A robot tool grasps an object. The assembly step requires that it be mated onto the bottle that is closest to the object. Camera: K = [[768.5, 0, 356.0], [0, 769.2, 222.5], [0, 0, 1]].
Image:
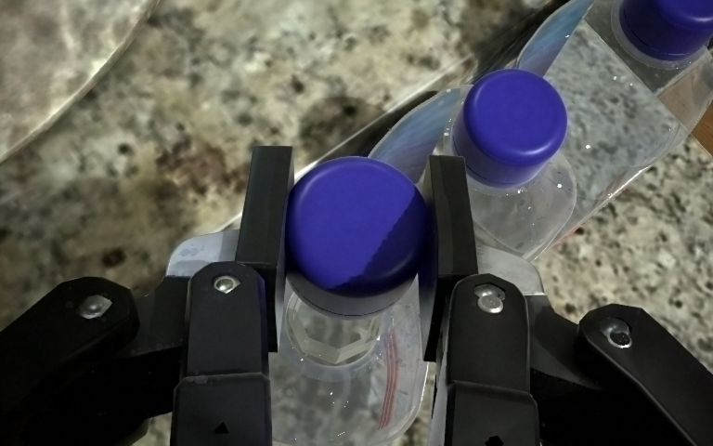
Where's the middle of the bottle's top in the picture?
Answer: (337, 306)

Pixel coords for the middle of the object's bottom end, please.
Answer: (350, 254)

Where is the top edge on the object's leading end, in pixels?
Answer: (349, 191)

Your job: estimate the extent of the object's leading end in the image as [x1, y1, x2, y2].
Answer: [282, 192, 417, 320]

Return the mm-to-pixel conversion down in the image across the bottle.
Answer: 4.0

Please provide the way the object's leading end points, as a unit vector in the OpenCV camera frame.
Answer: [-0.08, 0.37, 0.93]

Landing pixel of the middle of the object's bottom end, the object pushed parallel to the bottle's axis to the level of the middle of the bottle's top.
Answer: (340, 284)

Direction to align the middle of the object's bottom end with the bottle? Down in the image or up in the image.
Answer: Down

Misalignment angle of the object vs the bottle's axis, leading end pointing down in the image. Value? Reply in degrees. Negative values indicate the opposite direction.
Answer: 3.9

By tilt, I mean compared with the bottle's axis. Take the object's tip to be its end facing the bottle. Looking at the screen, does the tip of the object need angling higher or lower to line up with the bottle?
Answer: Higher

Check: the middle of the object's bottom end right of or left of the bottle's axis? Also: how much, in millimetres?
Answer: Right, 1 mm

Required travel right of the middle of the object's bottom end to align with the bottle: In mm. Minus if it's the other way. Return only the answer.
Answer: -1

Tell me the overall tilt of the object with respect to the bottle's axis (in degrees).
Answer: 3.9°
